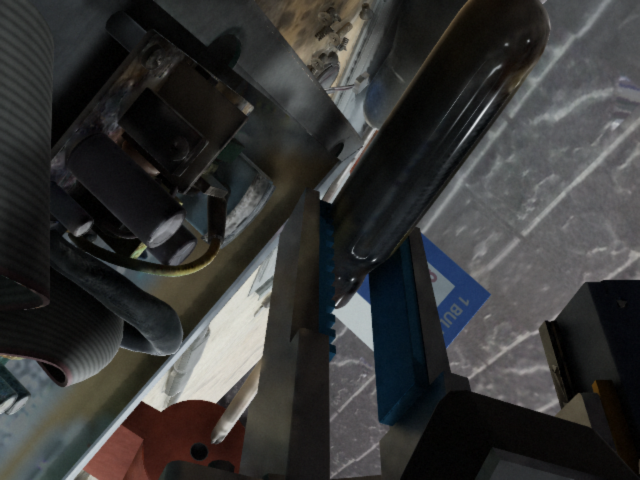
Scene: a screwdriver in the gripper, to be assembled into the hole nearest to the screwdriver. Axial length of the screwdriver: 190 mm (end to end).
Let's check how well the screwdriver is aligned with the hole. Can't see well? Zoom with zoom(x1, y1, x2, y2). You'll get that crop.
zoom(180, 380, 280, 480)
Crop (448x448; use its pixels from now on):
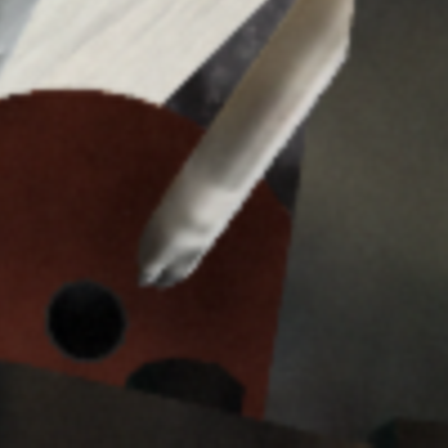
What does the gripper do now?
Swing the screwdriver's rear end 4 degrees down in the image, pivoting on its leading end. Move the screwdriver 3.9 mm left and 2.9 mm down in the image. Then slide it straight in.
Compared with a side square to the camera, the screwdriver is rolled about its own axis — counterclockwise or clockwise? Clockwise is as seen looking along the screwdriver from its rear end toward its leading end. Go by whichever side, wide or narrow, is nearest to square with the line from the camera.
counterclockwise
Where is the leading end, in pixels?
(146, 279)
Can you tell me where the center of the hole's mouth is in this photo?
(86, 321)
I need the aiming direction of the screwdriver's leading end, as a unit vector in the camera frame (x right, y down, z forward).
[-0.40, 0.61, 0.68]
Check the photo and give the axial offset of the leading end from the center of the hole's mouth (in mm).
3.0
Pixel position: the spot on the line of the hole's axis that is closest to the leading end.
(95, 308)
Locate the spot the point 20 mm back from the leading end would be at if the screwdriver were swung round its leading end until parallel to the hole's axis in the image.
(215, 184)
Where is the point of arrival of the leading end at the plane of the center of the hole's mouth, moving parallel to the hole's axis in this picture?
(136, 293)
